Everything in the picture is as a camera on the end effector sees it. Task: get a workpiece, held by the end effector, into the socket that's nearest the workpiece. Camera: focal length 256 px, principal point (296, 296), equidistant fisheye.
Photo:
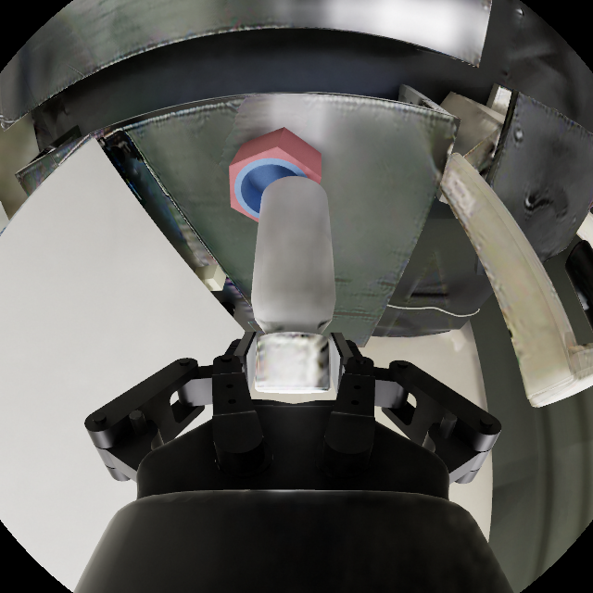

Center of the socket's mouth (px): (272, 192)
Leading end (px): (294, 198)
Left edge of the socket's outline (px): (240, 187)
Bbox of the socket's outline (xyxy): [240, 164, 305, 217]
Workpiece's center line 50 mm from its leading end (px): (294, 247)
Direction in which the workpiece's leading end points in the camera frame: [0.00, -0.91, 0.41]
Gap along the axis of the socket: 8.5 mm
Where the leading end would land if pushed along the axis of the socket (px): (295, 193)

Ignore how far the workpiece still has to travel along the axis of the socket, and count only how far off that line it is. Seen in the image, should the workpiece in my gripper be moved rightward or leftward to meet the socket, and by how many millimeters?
Leftward, 19.1 mm

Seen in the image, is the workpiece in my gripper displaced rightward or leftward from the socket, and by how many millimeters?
Rightward, 19.1 mm

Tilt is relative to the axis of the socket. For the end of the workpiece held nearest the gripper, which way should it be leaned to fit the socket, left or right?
left

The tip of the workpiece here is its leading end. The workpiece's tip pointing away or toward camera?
toward

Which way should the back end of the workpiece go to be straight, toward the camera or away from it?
Toward the camera, by 8°.
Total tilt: 10°
